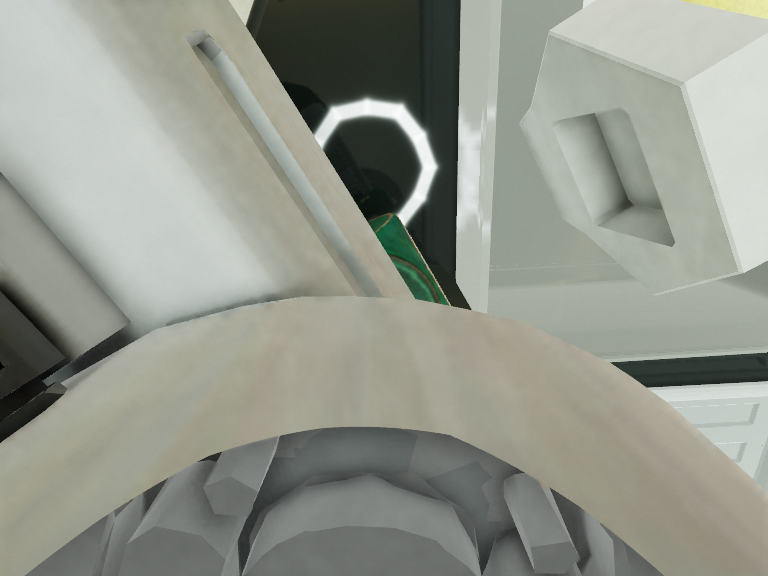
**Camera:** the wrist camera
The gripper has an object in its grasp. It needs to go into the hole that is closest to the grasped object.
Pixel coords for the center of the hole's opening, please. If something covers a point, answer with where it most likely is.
(606, 178)
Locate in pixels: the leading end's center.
(427, 264)
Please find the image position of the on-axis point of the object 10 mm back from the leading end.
(405, 277)
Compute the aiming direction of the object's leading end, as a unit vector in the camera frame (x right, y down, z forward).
[0.85, -0.50, -0.13]
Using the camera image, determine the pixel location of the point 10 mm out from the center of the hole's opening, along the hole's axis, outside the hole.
(583, 191)
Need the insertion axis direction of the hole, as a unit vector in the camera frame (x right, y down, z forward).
[0.85, -0.50, -0.13]
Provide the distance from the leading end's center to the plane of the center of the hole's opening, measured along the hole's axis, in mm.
77.0 mm
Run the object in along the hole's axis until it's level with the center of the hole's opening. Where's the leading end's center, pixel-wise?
(604, 160)
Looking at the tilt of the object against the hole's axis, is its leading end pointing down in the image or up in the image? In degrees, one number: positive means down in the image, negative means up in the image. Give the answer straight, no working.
0
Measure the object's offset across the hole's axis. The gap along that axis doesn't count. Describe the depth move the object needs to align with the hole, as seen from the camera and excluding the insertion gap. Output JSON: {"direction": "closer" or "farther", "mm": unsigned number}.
{"direction": "farther", "mm": 6.0}
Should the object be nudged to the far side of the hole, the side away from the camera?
Yes
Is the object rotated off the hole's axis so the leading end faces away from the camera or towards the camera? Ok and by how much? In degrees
0°
